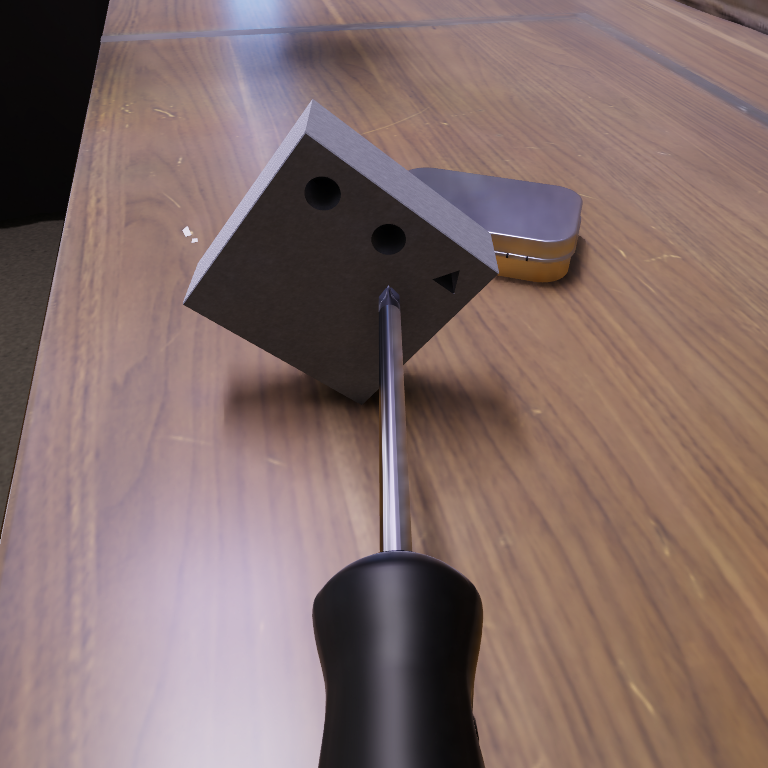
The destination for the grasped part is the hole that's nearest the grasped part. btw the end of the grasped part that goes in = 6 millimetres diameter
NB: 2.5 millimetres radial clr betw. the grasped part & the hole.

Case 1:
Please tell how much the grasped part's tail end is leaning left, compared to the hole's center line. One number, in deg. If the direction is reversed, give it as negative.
-0.6

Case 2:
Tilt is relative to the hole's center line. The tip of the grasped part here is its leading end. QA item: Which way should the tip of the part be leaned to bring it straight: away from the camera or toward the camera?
The tip should be leaned 3.5° toward the camera.

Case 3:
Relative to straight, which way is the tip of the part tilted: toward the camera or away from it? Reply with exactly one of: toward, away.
away

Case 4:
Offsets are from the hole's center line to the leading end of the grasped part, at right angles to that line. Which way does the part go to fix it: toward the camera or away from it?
Toward the camera, 2.3 mm.

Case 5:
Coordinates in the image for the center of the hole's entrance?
(388, 239)

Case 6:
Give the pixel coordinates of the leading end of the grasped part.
(388, 288)

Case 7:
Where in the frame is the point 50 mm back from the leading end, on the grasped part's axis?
(391, 396)

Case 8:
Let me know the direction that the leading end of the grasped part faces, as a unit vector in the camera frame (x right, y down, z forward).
[-0.01, -0.61, 0.79]

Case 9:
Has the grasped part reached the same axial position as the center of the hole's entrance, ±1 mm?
No

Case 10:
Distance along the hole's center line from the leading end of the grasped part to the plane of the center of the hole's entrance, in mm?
23.9 mm

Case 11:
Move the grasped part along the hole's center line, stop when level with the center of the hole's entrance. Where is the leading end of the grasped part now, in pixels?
(388, 245)

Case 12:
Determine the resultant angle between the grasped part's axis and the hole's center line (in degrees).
3.5°
